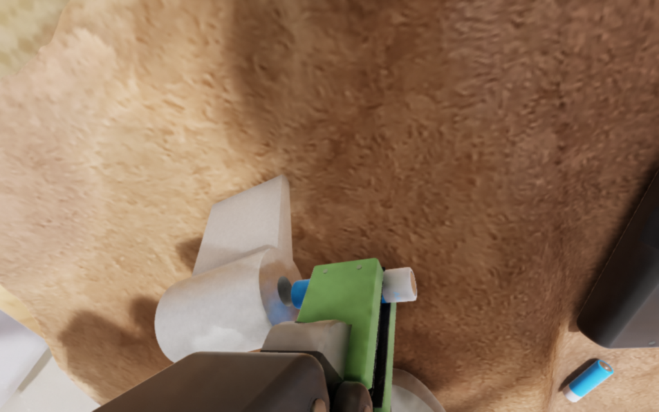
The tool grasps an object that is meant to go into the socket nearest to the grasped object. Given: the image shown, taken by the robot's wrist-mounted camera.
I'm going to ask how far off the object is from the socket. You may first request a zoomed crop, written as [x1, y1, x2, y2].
[230, 250, 330, 350]
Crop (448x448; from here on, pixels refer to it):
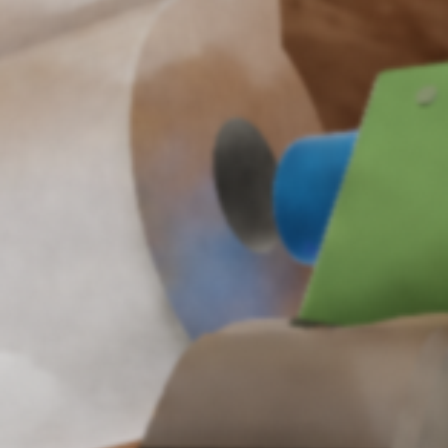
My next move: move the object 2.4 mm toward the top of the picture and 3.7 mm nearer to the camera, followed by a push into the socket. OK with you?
No. Swing the object's rear end 9.1 degrees toward the top of the picture and 6.0 degrees further from the camera, pivoting on its leading end. Then make that move, and guide it straight in.
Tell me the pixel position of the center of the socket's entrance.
(250, 183)
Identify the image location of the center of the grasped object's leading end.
(292, 201)
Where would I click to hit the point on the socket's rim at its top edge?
(233, 117)
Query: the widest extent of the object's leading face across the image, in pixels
125
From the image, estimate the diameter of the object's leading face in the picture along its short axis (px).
65
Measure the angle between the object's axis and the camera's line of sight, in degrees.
57.4
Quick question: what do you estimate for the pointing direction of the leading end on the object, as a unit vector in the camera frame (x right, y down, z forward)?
[-0.89, 0.21, 0.40]
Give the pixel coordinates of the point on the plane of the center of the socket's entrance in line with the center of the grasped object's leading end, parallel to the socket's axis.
(277, 206)
